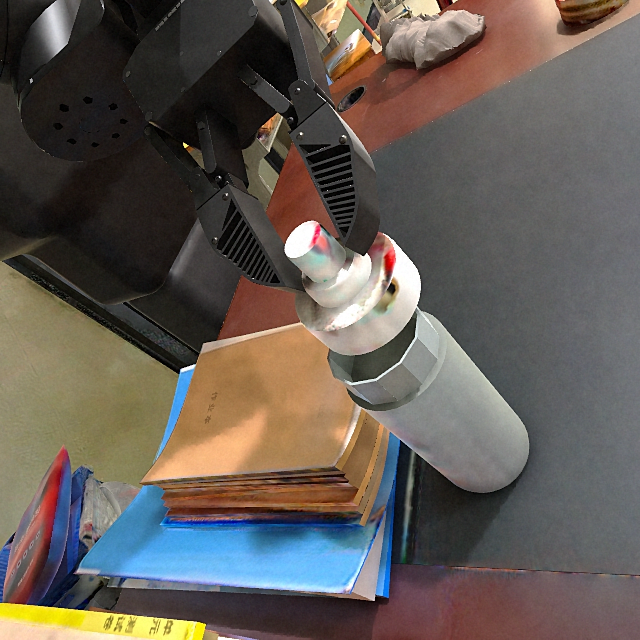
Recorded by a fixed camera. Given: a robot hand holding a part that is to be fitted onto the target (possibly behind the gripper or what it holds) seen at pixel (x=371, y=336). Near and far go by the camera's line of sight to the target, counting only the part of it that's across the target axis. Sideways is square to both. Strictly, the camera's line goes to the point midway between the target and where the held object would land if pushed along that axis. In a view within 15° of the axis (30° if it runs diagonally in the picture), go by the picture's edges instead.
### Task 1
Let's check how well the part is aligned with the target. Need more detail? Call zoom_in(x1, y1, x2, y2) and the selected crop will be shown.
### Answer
zoom_in(160, 190, 430, 460)
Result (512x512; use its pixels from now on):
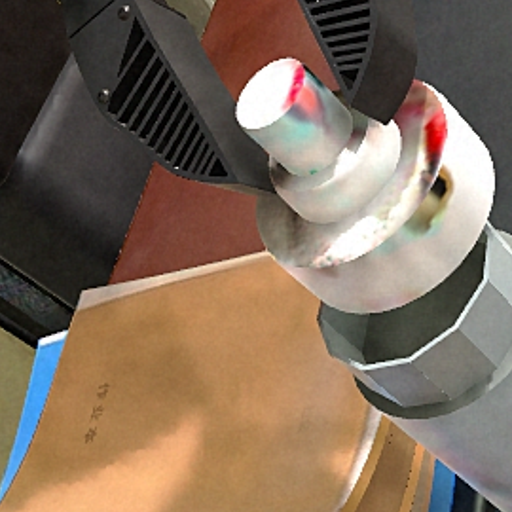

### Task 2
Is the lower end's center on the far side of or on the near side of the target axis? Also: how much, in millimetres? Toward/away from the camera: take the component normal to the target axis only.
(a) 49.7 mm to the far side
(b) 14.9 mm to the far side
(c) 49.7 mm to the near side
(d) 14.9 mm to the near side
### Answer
b

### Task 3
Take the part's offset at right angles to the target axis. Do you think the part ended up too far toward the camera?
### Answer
No

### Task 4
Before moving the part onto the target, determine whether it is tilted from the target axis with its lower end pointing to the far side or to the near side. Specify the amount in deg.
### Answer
7 deg to the far side

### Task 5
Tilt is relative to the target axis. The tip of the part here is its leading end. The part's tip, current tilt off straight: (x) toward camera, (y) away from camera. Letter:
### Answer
y

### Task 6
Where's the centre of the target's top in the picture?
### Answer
(400, 278)

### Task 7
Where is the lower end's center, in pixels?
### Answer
(390, 212)

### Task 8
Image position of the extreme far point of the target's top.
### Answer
(358, 233)

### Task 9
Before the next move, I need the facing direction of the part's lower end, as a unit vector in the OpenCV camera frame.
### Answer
[0.58, 0.48, 0.66]

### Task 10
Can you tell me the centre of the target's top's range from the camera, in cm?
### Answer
24.4 cm

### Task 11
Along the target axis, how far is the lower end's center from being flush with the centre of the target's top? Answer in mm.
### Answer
6.8 mm

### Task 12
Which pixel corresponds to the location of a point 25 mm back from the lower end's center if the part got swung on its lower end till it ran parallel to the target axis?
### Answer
(337, 155)

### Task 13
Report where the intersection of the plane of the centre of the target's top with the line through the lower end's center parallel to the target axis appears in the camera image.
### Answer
(404, 226)
